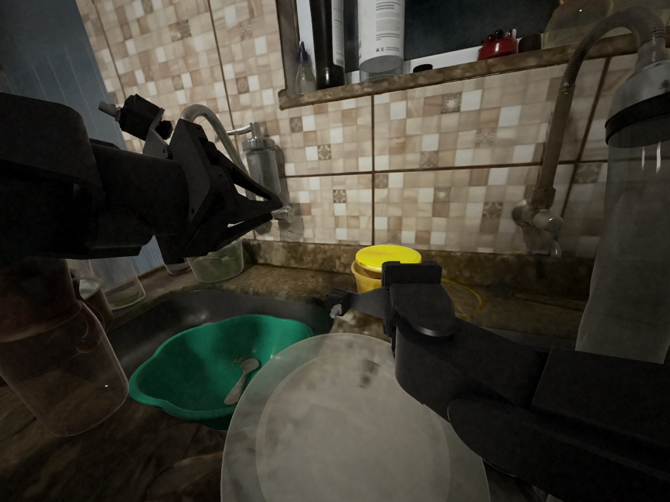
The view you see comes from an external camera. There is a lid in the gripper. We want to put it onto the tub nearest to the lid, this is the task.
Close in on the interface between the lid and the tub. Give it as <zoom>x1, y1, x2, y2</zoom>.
<zoom>320, 190, 450, 320</zoom>
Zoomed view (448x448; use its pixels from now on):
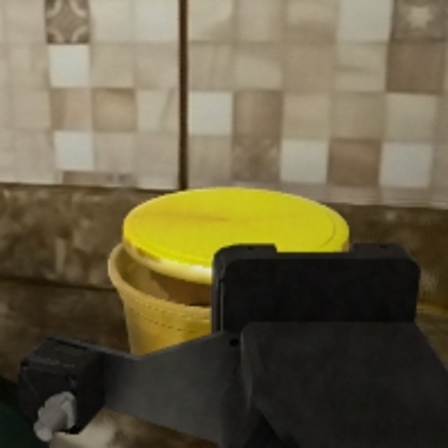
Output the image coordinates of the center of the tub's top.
[216, 259]
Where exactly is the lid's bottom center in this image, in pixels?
[232, 238]
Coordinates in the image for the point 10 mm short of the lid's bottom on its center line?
[232, 221]
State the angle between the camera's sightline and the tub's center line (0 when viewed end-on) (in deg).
65
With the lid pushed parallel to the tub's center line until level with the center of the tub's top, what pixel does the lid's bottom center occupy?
[232, 249]
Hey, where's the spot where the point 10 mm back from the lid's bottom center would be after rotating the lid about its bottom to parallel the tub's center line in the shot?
[232, 221]
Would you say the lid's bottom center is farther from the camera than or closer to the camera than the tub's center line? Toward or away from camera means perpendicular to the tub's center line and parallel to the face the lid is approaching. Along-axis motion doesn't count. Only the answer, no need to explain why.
farther
